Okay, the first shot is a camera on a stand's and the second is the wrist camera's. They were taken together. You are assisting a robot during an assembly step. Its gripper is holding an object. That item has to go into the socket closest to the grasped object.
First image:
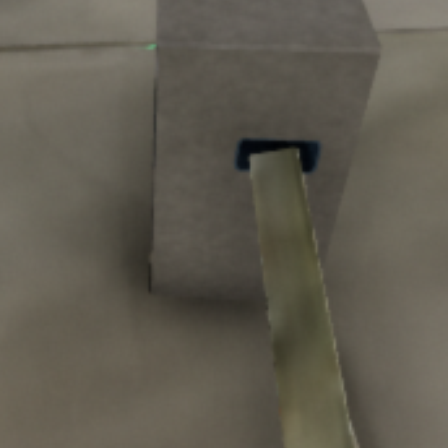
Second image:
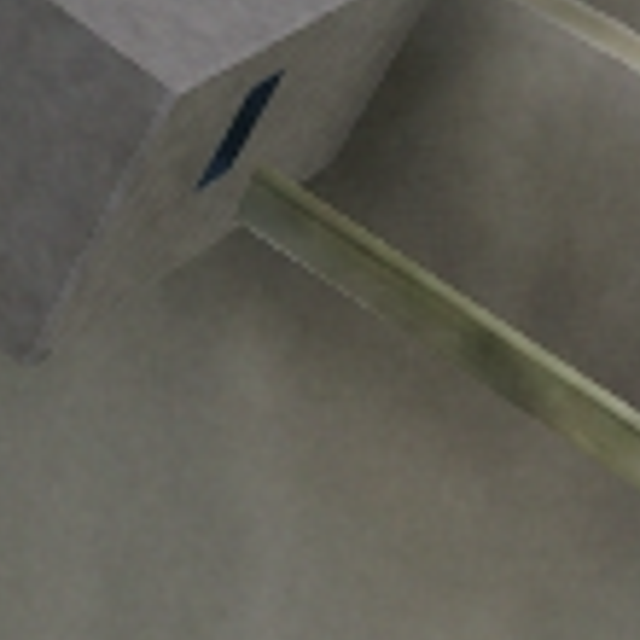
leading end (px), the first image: [273, 154]
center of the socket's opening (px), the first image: [277, 156]
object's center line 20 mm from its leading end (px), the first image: [301, 335]
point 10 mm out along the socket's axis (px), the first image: [289, 226]
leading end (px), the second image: [247, 191]
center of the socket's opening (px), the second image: [240, 130]
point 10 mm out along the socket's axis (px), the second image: [362, 221]
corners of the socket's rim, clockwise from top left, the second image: [251, 89], [286, 68], [229, 169], [194, 191]
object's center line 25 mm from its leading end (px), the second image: [571, 406]
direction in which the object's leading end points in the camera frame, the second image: [-0.83, -0.56, -0.05]
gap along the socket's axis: 3.3 mm
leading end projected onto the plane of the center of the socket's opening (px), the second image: [206, 160]
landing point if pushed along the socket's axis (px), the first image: [270, 133]
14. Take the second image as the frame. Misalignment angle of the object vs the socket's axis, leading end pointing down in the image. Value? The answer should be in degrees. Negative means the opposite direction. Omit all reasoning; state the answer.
3
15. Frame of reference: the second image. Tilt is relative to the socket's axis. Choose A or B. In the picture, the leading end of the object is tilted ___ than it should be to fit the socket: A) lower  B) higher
A
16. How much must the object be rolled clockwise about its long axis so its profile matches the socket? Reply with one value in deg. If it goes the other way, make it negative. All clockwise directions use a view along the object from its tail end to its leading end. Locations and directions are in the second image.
18
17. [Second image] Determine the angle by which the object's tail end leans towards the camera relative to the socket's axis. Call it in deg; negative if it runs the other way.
-4
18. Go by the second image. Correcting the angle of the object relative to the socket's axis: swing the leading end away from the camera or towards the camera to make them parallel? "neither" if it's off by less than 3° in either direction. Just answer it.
away
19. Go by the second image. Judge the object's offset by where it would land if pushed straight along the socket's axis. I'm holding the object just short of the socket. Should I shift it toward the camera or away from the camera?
I should shift it away from the camera.
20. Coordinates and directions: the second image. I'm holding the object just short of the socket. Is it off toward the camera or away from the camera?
It's off toward the camera.
